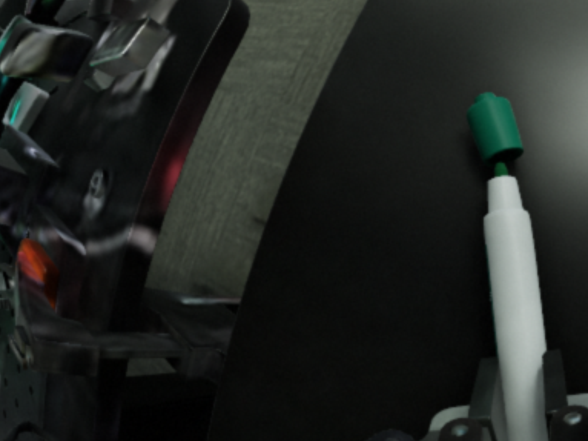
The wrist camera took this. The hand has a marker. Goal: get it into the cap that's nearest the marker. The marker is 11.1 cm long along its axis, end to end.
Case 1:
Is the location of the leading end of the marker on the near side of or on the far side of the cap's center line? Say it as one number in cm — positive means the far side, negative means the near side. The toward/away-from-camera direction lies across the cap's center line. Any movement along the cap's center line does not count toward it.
-0.17
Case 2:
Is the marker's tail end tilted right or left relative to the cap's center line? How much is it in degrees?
left, 9 deg
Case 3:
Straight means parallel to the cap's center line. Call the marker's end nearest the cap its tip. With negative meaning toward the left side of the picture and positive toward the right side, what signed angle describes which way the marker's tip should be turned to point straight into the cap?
-9°
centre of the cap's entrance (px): x=504, y=157
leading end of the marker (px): x=499, y=163
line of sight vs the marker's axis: 69 deg
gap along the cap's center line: 0.26 cm
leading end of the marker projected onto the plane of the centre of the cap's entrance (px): x=498, y=157
